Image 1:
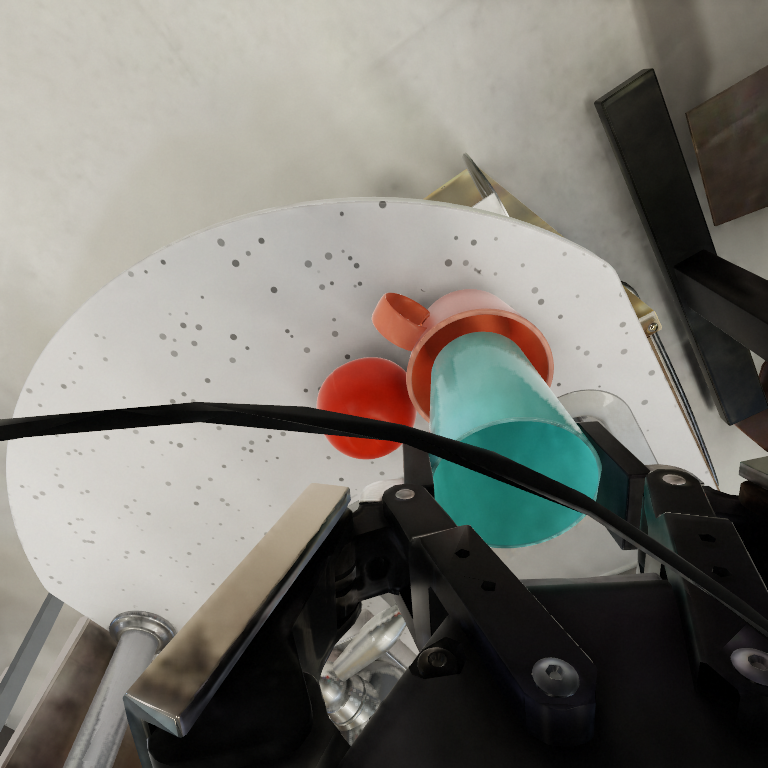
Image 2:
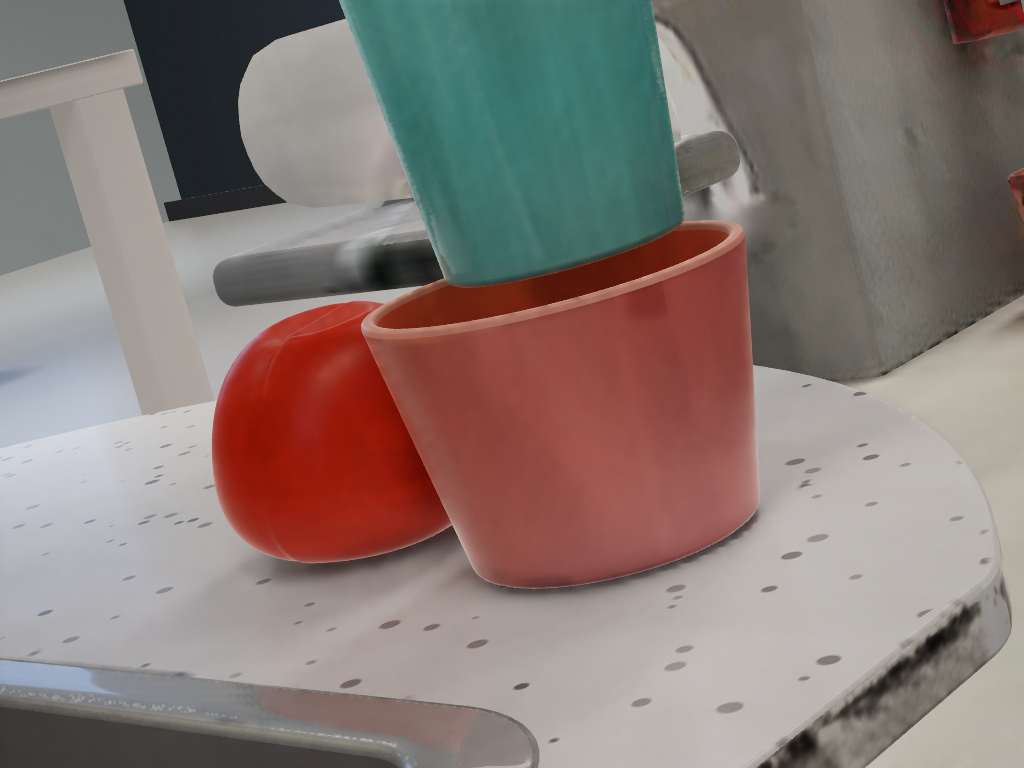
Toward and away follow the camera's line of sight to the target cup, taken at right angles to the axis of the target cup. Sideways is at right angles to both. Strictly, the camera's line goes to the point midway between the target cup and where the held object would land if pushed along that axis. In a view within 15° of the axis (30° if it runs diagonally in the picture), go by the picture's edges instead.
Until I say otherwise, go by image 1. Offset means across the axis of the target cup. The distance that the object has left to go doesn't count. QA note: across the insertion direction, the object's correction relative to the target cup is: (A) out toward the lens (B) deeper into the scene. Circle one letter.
B
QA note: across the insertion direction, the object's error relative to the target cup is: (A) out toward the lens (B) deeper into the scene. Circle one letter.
A
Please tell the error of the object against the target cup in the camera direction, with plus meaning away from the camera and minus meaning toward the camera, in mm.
-3.6 mm
